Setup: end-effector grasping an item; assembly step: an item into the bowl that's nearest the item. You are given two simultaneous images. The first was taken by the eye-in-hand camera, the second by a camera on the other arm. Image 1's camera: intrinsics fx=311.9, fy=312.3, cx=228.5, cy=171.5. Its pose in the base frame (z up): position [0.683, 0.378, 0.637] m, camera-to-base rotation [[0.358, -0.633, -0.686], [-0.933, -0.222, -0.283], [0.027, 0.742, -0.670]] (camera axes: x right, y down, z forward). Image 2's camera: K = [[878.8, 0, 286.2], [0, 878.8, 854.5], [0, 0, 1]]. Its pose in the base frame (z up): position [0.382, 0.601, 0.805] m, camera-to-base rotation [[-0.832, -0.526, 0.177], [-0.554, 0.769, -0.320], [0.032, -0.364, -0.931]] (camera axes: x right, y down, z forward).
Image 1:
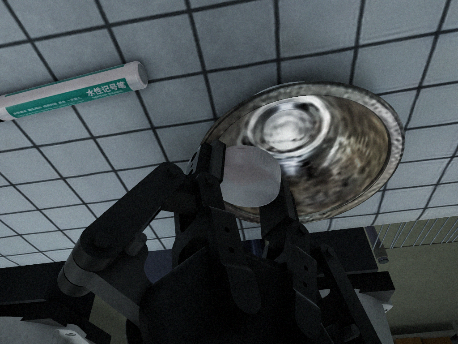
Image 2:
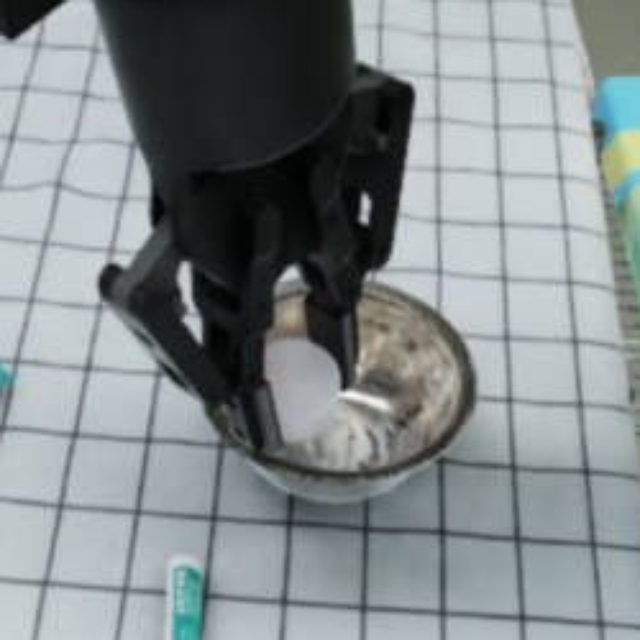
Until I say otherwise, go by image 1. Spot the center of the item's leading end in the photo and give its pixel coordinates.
[247, 169]
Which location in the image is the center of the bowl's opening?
[294, 172]
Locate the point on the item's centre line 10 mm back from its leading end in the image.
[244, 181]
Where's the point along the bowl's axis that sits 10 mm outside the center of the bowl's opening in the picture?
[297, 183]
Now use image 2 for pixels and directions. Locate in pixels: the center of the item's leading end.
[292, 401]
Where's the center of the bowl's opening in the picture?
[338, 375]
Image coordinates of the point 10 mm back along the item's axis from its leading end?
[293, 386]
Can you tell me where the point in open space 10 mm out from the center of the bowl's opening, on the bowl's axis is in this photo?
[339, 356]
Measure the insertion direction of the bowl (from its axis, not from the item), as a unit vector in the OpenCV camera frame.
[-0.03, 0.36, 0.93]
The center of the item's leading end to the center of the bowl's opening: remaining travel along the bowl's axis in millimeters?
10.0 mm
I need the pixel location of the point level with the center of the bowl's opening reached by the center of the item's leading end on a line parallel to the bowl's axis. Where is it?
[291, 419]
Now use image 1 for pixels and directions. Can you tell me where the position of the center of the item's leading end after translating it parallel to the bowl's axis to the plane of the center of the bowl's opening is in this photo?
[246, 157]
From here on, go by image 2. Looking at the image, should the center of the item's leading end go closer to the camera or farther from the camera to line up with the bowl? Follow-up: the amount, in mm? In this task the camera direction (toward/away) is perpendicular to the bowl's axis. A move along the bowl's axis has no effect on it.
30.6 mm farther
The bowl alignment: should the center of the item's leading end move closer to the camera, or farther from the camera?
farther
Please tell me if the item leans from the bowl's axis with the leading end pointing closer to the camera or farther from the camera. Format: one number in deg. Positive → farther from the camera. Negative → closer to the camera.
12
